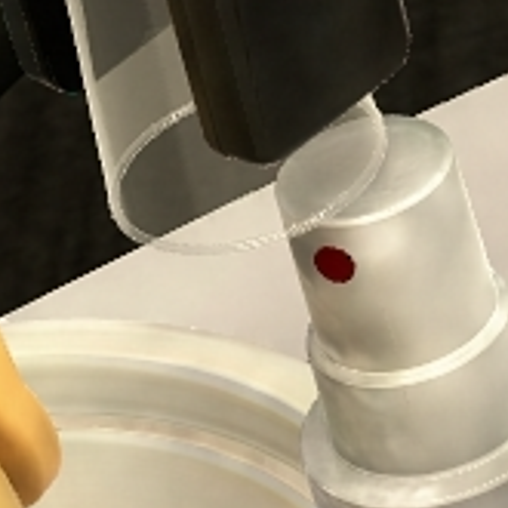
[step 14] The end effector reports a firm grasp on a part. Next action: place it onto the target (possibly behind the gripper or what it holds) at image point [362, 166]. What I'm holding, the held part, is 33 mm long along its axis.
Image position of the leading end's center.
[247, 168]
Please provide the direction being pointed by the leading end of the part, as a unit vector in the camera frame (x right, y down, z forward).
[0.29, 0.82, 0.49]
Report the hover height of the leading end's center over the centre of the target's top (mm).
1.4
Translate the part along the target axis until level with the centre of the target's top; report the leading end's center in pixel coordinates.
[251, 180]
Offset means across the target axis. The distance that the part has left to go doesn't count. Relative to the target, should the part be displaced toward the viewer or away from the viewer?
Toward the viewer
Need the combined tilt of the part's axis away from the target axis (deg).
0
